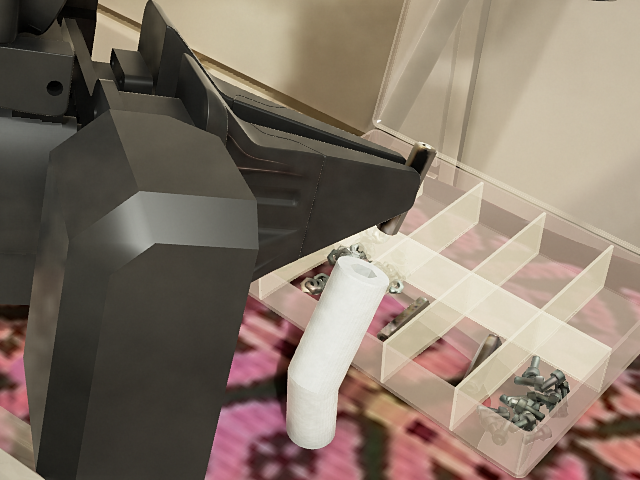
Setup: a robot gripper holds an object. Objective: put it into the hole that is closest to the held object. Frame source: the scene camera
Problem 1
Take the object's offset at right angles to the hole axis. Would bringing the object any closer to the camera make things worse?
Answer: No

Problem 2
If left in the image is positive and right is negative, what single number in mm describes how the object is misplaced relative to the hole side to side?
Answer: -0.8 mm
